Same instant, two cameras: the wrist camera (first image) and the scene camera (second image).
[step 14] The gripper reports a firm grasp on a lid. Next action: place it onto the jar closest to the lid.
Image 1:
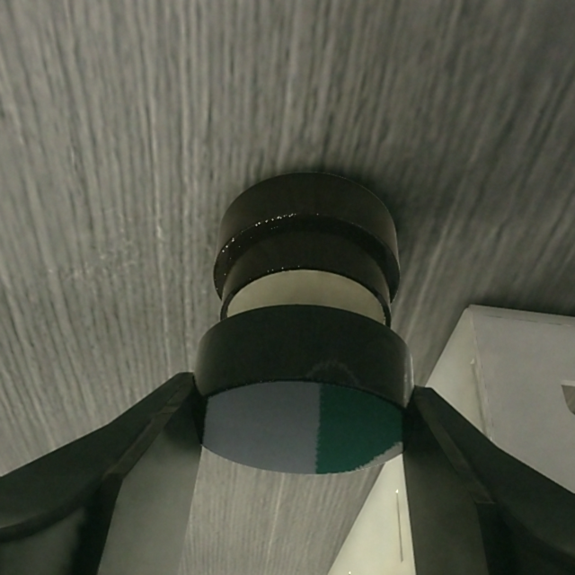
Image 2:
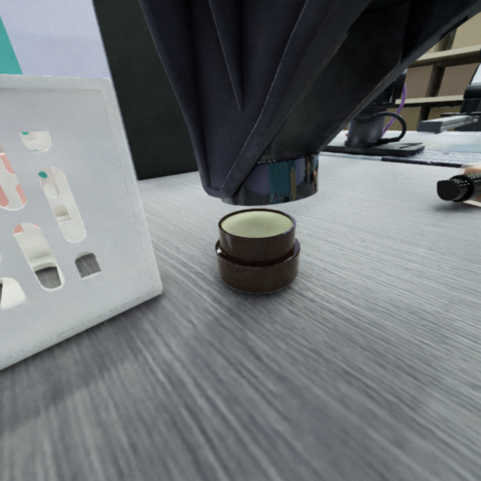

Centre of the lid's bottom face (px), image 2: [268, 193]
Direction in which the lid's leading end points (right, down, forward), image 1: [0.05, -0.81, 0.58]
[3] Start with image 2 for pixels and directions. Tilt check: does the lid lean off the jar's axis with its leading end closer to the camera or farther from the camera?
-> Closer
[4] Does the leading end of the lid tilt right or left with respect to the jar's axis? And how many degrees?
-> Right, 4.8°
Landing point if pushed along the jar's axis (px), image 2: [268, 224]
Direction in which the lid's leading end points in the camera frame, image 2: [0.12, 0.92, 0.38]
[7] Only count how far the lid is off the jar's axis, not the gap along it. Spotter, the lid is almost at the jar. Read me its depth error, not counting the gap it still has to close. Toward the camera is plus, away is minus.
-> +4.1 mm
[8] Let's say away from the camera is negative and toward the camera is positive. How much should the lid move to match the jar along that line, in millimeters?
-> -4.1 mm
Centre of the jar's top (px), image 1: [305, 325]
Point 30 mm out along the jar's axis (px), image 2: [255, 161]
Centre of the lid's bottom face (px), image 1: [303, 363]
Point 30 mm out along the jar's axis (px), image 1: [302, 439]
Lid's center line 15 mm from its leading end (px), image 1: [300, 430]
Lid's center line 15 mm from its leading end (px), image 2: [265, 159]
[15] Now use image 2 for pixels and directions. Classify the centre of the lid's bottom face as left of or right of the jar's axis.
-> Right
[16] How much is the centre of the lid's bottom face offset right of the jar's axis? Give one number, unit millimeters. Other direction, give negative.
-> 5.7
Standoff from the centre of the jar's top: 16.1 mm
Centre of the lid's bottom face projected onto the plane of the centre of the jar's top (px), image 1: [304, 305]
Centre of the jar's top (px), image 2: [256, 221]
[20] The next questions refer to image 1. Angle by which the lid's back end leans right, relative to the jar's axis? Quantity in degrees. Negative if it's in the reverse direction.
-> -1.1
